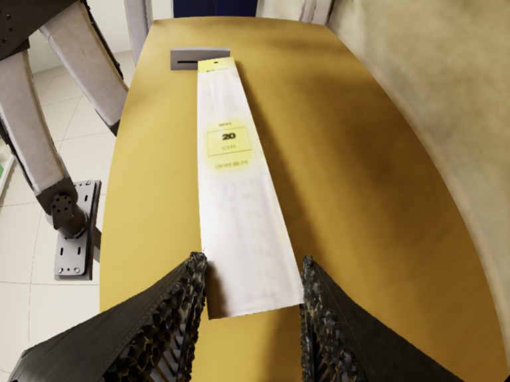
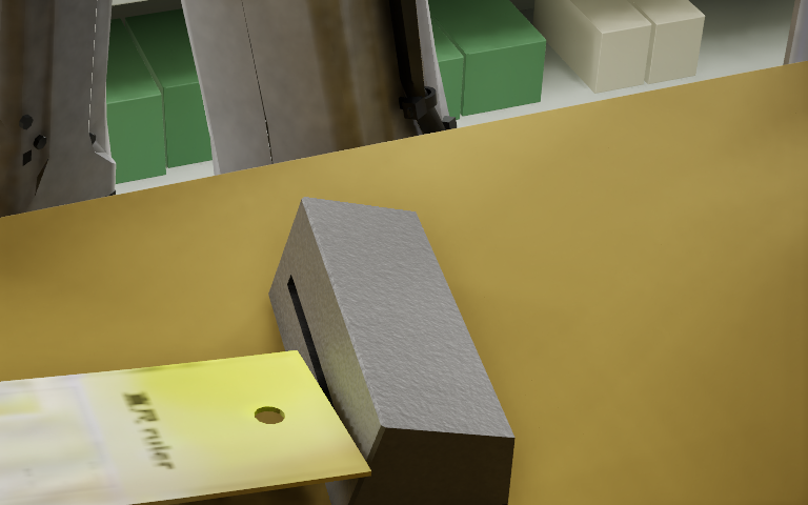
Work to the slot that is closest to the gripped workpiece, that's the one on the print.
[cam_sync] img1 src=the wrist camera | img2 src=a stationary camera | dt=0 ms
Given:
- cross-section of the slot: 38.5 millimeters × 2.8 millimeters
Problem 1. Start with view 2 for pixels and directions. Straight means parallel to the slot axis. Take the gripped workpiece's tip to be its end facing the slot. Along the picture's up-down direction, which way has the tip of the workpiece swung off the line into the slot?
Upward

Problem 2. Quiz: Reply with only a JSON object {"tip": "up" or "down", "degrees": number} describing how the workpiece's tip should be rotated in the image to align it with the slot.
{"tip": "down", "degrees": 10}

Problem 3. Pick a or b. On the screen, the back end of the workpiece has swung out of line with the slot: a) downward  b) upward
a

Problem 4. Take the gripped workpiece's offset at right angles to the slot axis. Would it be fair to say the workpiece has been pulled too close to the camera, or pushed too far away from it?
pulled

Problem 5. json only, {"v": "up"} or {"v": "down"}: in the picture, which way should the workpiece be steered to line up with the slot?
{"v": "up"}

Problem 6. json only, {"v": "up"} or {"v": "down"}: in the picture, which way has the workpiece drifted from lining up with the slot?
{"v": "down"}

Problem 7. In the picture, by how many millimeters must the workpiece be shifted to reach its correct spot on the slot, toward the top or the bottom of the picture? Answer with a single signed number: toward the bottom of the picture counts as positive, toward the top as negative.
-11.1 mm

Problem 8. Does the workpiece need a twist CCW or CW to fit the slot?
It needs a 9° twist CW.
